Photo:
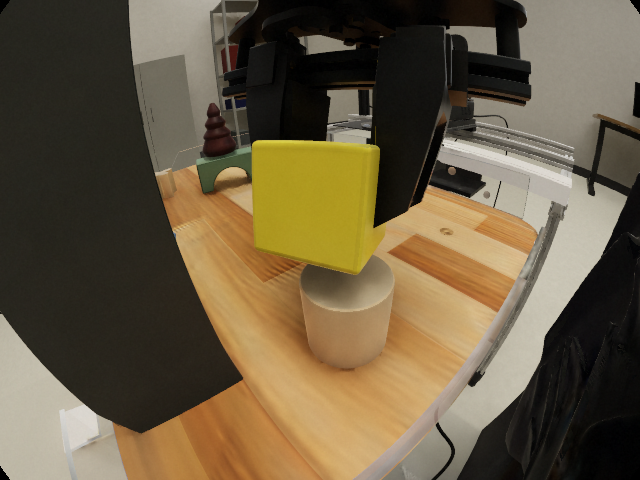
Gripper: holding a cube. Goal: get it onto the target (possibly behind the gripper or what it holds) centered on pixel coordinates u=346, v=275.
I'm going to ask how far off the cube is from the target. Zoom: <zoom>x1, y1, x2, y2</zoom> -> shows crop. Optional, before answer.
<zoom>180, 50, 490, 360</zoom>
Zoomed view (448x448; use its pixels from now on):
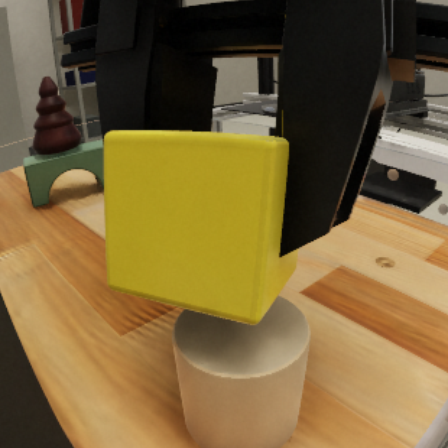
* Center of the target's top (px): (241, 325)
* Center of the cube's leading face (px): (209, 280)
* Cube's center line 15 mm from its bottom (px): (213, 206)
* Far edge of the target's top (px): (237, 286)
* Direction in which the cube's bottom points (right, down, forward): [-0.04, 0.93, 0.36]
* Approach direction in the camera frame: [0.07, 0.85, 0.52]
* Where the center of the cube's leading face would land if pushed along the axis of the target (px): (212, 318)
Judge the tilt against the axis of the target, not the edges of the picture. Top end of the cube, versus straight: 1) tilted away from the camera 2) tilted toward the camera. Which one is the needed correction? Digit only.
2
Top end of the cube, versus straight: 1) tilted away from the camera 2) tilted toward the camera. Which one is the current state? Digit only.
1
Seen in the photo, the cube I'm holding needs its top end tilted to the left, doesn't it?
Yes
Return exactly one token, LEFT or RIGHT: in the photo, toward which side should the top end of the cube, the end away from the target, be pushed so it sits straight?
LEFT
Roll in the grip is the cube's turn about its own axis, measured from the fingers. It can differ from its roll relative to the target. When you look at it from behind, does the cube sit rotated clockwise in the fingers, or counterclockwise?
counterclockwise
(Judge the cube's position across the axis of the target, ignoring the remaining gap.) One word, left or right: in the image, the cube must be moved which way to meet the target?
right
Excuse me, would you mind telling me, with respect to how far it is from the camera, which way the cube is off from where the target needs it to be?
Too far from the camera
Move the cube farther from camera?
No
